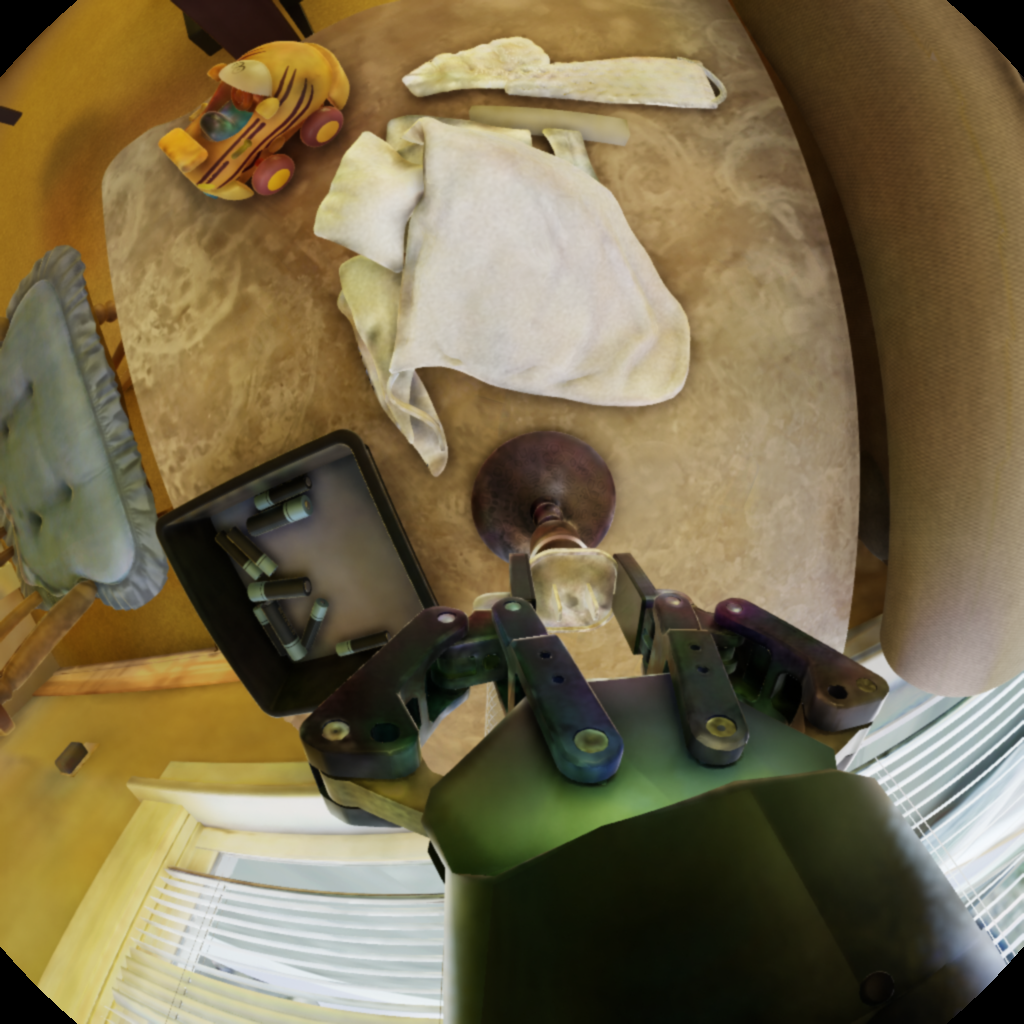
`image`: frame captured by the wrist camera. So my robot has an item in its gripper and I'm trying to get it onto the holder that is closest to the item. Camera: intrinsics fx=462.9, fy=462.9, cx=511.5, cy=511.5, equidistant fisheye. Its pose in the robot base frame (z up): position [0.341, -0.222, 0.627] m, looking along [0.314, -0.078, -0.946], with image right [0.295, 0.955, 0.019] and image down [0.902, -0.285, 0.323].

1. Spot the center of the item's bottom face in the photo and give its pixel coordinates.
[569, 589]
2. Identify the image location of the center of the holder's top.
[560, 564]
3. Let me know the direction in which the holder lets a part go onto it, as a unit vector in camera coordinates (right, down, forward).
[-0.02, -0.32, 0.95]
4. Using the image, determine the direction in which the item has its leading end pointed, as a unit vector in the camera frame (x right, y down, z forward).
[-0.04, -0.32, 0.95]
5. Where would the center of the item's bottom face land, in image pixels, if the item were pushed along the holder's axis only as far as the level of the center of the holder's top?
[557, 545]
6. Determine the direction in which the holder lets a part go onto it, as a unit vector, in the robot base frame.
[0.00, 0.00, -1.00]
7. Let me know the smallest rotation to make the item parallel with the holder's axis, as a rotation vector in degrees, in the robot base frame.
[1, 0, 0]
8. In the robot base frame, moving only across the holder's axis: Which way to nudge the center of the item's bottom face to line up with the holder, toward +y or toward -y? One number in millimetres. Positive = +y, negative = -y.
-1
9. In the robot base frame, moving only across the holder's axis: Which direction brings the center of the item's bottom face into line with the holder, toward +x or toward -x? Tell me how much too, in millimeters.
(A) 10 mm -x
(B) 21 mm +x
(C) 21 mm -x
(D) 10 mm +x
D
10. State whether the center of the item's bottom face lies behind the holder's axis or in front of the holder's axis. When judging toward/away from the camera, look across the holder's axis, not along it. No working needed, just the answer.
In front
